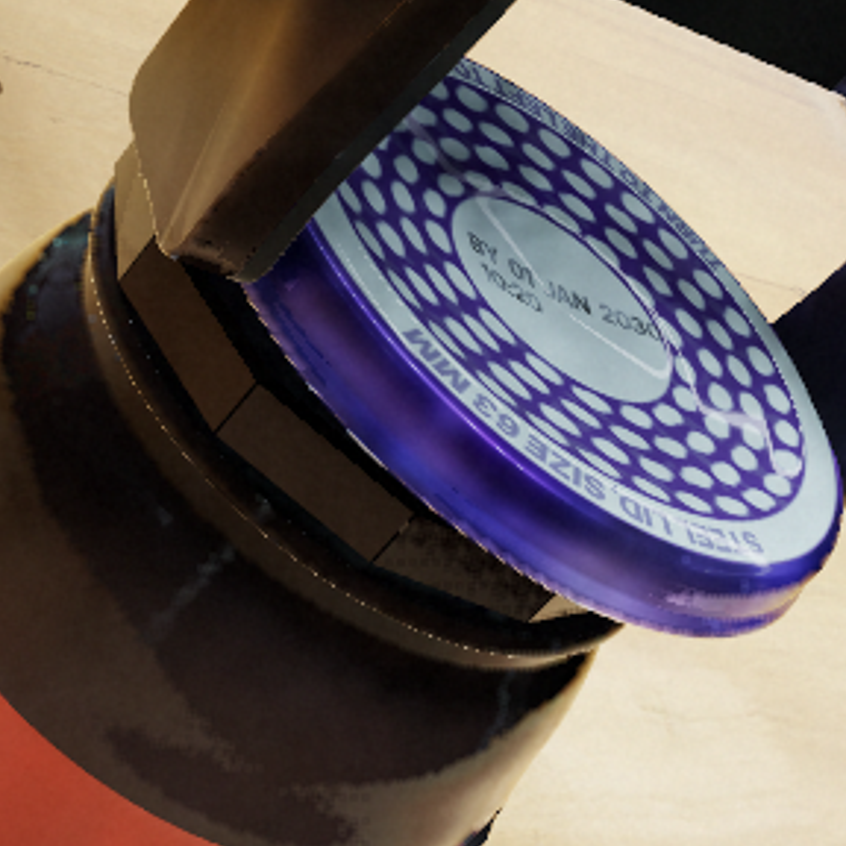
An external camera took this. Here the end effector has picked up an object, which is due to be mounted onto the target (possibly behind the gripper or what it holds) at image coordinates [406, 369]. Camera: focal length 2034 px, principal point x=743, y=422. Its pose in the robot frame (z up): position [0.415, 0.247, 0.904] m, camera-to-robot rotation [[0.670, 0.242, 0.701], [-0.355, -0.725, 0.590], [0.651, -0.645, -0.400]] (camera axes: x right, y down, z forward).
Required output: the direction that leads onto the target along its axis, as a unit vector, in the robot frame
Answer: [0.00, 0.00, -1.00]
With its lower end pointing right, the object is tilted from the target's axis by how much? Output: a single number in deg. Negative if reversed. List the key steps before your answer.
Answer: Lower end at x=524, y=339
10 mm back along its center line: x=595, y=264
If it were straight, that would be at x=594, y=263
The difference has a component of 1.5 px right
At about 11.48 px/mm, that's 1.5 / 11.48 = 0.1 mm
Its back end leans asin(0.1 / 10) = 1° that way, so its lower end points left
So: -1
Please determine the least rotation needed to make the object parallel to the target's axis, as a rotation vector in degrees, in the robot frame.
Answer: [0, -1, 0]
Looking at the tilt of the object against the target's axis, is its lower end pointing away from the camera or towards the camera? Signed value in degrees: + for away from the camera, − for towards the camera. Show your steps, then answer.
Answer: Lower end at x=524, y=339
10 mm back along its center line: x=595, y=264
If it were straight, that would be at x=594, y=263
The difference has a component of 0.8 px away from the camera
At about 4.52 px/mm, that's 0.8 / 4.52 = 0.2 mm
Its back end leans asin(0.2 / 10) = 1° that way, so its lower end points towards the camera
So: -1
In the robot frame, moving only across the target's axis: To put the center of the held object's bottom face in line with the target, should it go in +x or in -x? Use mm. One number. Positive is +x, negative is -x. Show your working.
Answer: Move right ≈ -6.0 mm, along [0.74, -0.67, 0.00]
Move away from the camera ≈ 0.9 mm, along [0.67, 0.74, 0.00]
x: -6.0 × 0.74 + 0.9 × 0.67 = -3.8 mm
So: -3.8
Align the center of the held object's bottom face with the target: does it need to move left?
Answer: yes
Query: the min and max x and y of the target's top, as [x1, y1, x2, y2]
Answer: [105, 128, 662, 641]
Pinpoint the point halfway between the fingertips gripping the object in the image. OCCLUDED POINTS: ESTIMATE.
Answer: x=485, y=381
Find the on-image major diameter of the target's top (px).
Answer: 676
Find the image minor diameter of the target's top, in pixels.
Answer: 331
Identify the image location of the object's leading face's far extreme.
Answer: x=613, y=233
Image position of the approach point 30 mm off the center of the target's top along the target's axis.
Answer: x=610, y=140
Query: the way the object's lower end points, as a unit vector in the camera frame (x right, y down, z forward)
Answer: [-0.66, 0.64, 0.38]
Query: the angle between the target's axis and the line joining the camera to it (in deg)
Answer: 61
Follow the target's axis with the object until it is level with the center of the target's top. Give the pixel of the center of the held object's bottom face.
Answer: x=452, y=417
